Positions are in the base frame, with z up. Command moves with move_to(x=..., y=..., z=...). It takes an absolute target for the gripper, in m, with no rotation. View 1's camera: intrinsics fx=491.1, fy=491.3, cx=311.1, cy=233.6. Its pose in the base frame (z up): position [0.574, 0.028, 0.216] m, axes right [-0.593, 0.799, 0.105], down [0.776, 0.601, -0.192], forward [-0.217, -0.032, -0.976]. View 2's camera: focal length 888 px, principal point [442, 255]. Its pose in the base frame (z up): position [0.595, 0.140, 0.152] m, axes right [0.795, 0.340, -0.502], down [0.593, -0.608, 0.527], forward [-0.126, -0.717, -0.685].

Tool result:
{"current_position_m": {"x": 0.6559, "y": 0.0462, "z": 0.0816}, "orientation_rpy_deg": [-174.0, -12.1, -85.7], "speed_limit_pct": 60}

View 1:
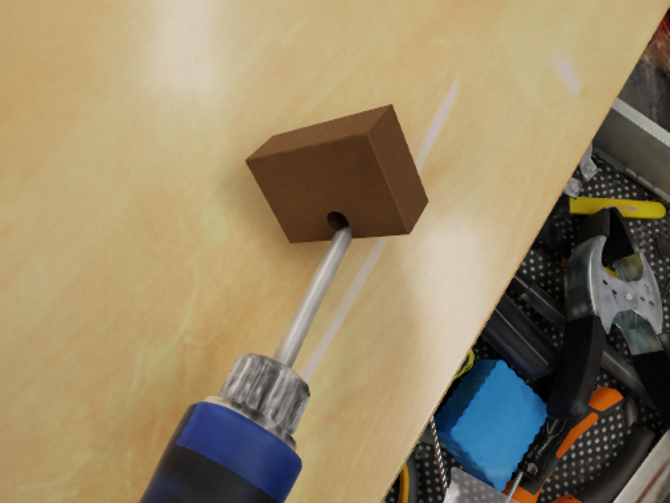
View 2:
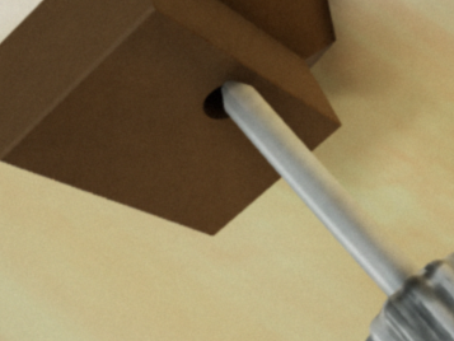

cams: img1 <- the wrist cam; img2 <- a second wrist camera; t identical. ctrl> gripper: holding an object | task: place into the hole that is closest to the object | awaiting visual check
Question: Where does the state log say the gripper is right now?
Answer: {"x": 0.6559, "y": 0.0462, "z": 0.0816}

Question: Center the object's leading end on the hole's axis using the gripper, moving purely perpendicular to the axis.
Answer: move_to(x=0.6561, y=0.0417, z=0.0811)

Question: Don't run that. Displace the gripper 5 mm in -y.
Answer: move_to(x=0.6559, y=0.0412, z=0.0816)
